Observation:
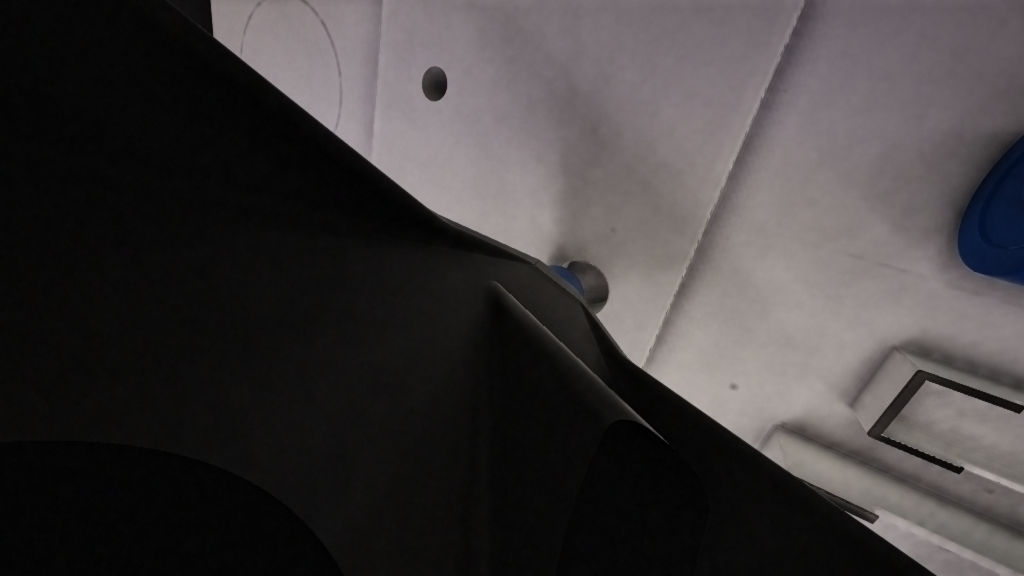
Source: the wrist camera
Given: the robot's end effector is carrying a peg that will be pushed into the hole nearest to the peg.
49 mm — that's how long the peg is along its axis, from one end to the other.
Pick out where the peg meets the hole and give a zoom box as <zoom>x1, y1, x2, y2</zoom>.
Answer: <zoom>510, 230, 640, 360</zoom>
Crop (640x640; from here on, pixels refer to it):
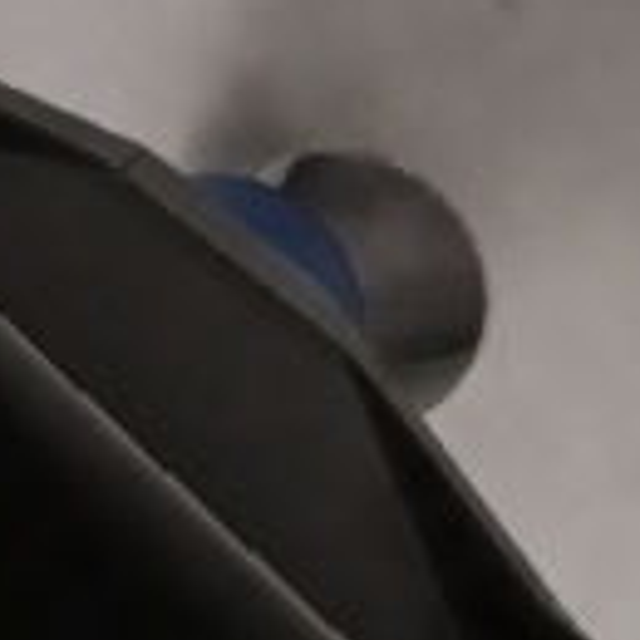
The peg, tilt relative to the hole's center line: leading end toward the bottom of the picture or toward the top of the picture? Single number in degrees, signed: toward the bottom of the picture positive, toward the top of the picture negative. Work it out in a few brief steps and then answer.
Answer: Leading end at [217, 319]
10 mm back along its center line: [168, 361]
If it were straight, that would be at [147, 376]
The difference has a component of 17.7 px toward the top of the picture
At about 19.12 px/mm, that's 17.7 / 19.12 = 0.9 mm
Its back end leans asin(0.9 / 10) = 5° that way, so its leading end points toward the bottom of the picture
Answer: 5
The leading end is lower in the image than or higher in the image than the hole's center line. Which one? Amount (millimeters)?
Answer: 0.7 mm higher
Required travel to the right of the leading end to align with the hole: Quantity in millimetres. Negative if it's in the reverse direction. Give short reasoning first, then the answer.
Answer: Leading end at [217, 319], hole at [336, 294]
Gap along the axis ≈ 9.5 mm
Pushed straight in, it lands at [273, 274]
Its miss has a component of 64.4 px to the left
Scale that way ≈ 16.73 px/mm
Offset = 64.4 / 16.73 = 3.8 mm
Answer: 3.8
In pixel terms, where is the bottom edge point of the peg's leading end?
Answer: [209, 462]
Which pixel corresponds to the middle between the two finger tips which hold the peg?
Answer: [60, 375]
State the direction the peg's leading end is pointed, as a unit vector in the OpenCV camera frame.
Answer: [0.35, -0.19, 0.92]
